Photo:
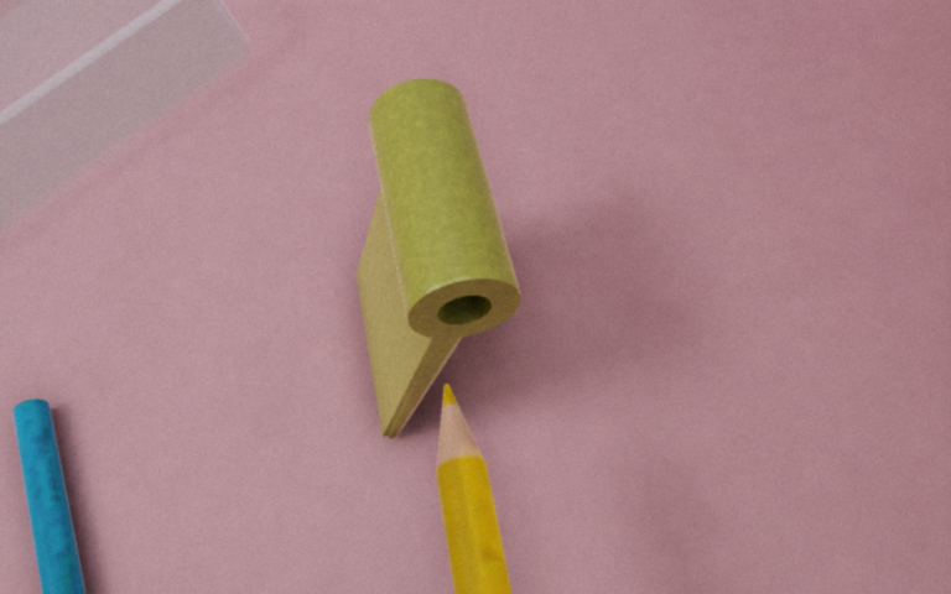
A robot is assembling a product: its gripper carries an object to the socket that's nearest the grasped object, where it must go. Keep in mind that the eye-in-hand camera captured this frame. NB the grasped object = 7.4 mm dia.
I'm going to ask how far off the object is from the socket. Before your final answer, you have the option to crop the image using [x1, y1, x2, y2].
[170, 180, 560, 570]
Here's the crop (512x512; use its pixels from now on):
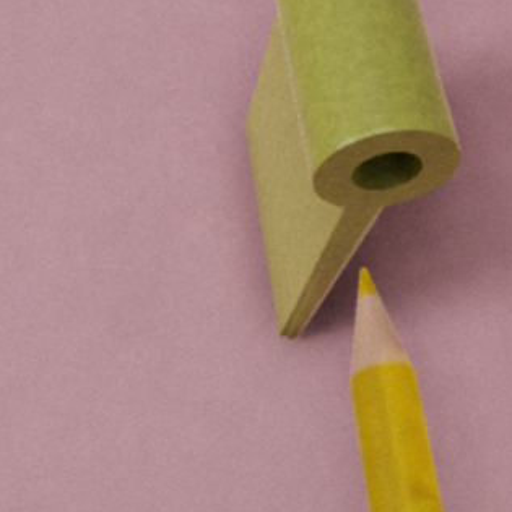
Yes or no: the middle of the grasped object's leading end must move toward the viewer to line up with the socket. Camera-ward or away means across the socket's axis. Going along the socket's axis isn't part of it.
Yes
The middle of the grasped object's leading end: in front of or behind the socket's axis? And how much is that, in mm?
Behind, 6 mm
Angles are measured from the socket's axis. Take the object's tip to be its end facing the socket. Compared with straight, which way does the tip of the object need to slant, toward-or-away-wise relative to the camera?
Toward the camera
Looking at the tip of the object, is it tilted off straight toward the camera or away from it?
Away
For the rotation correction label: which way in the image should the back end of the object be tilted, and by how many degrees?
Right, 2°
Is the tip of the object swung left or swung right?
It's swung right.
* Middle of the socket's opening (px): x=387, y=171
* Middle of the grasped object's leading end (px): x=363, y=268
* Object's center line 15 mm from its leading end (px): x=385, y=392
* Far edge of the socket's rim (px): x=390, y=188
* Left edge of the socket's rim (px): x=350, y=179
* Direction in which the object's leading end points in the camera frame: [-0.18, -0.82, 0.54]
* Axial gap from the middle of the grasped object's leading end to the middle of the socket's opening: 9 mm
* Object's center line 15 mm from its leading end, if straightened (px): x=390, y=393
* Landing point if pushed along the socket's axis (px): x=349, y=204
